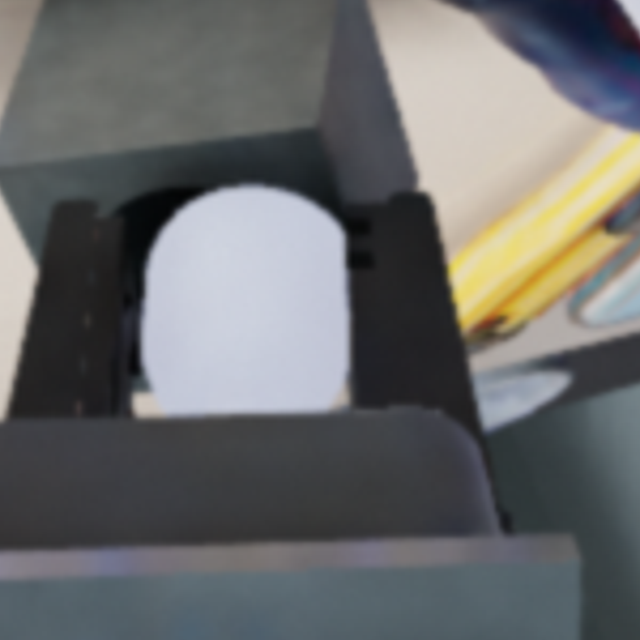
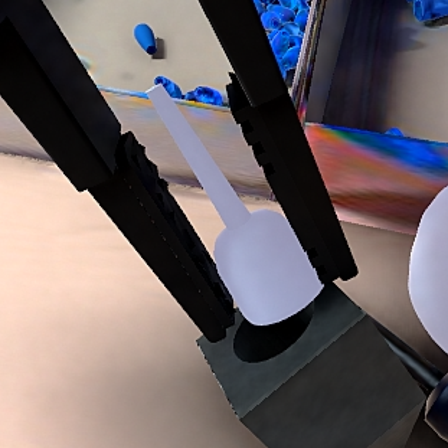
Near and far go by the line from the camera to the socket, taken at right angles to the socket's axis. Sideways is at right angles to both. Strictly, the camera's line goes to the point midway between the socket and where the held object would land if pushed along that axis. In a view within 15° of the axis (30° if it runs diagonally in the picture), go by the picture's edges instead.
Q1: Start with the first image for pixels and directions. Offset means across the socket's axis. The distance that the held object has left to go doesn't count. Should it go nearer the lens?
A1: No
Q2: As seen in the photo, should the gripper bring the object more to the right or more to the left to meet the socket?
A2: It should bring it more to the left.
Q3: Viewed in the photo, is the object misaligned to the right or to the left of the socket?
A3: Right
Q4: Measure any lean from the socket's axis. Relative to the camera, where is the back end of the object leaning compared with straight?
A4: Toward the camera
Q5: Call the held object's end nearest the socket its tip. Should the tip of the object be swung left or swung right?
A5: It should be swung right.
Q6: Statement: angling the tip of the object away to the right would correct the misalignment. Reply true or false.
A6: true
